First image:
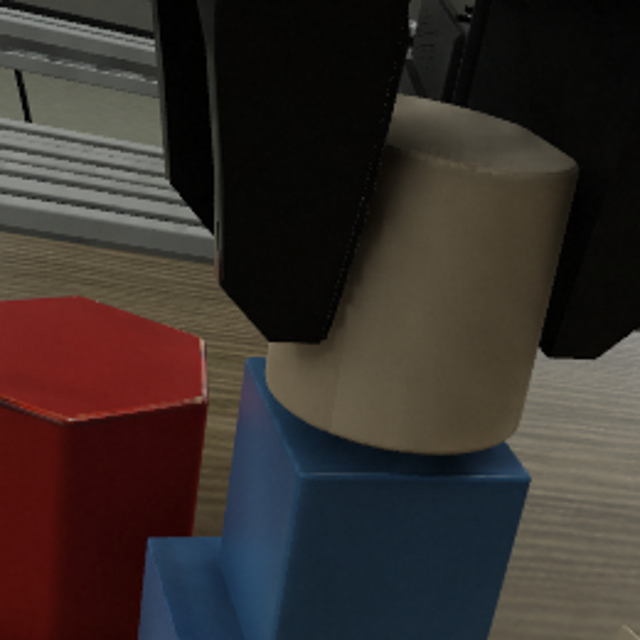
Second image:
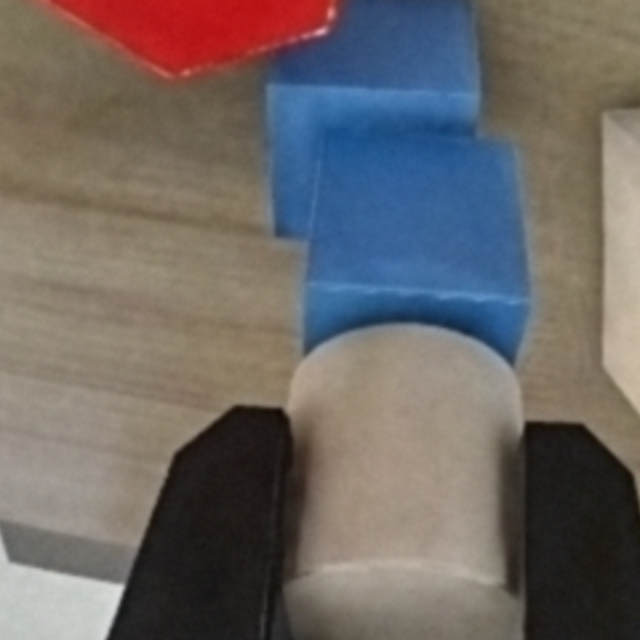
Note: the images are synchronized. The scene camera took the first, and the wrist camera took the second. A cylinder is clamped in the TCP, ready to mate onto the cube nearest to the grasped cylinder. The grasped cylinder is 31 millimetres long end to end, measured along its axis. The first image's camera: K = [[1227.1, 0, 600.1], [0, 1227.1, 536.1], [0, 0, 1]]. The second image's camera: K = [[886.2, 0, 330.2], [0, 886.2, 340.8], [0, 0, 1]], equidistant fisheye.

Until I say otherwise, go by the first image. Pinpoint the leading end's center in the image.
(395, 398)
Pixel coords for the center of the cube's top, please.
(386, 414)
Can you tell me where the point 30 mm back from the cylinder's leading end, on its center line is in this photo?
(442, 134)
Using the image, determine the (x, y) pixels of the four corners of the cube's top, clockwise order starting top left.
(242, 353), (454, 366), (537, 478), (298, 474)
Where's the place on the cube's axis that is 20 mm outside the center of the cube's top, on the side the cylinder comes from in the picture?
(418, 251)
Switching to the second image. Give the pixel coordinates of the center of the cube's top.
(408, 366)
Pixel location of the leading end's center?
(405, 395)
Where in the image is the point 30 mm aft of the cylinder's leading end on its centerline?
(396, 616)
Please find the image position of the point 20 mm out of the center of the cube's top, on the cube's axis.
(403, 506)
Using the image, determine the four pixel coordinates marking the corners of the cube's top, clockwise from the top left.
(300, 283), (536, 301), (494, 433), (301, 419)
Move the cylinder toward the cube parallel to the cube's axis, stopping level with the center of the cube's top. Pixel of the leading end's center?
(406, 375)
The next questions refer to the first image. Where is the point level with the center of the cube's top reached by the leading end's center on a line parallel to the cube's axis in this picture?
(390, 422)
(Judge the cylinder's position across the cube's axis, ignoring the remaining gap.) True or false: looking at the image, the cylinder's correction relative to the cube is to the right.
False
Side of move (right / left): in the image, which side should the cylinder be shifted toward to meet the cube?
Left
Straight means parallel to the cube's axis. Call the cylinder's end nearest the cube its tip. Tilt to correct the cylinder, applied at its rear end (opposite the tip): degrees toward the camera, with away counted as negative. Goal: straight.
2°
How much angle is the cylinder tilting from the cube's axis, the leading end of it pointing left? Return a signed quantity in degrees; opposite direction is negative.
-1
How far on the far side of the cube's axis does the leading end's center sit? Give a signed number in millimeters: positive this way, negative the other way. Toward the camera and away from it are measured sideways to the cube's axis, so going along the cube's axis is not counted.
-2
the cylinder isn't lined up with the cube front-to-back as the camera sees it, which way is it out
forward, toward the camera
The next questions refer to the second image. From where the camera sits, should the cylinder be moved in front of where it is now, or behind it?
in front
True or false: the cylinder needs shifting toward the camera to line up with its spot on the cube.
True
